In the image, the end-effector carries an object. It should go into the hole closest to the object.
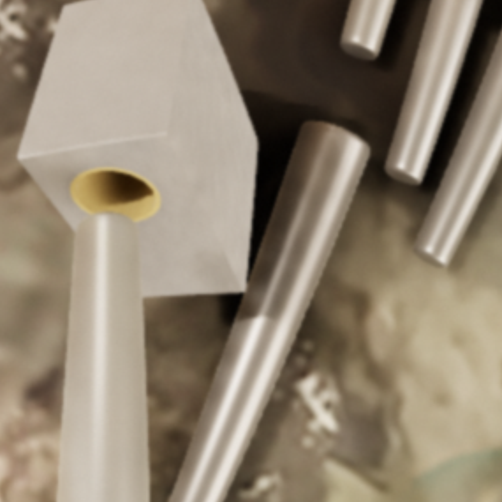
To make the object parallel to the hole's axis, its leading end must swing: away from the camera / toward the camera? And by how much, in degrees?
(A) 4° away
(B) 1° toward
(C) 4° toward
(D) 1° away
C

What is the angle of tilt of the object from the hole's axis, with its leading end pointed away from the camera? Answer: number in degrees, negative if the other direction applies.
+4

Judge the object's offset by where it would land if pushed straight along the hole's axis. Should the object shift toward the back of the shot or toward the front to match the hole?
Toward the back

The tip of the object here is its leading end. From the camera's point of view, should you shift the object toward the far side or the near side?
The far side

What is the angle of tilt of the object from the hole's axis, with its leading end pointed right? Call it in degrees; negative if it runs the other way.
-8

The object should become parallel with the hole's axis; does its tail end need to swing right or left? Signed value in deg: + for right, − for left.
-8

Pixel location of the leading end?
(107, 228)

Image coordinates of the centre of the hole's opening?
(115, 196)

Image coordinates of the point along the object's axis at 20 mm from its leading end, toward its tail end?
(106, 332)

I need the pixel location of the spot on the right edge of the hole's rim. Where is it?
(155, 204)

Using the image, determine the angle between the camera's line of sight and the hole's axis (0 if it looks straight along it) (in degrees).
53°

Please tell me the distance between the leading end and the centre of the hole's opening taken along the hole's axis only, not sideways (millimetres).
9.5 mm

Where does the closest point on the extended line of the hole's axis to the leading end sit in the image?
(106, 240)

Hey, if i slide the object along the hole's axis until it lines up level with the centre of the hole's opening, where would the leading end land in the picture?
(116, 184)

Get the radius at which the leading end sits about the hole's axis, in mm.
3.5 mm
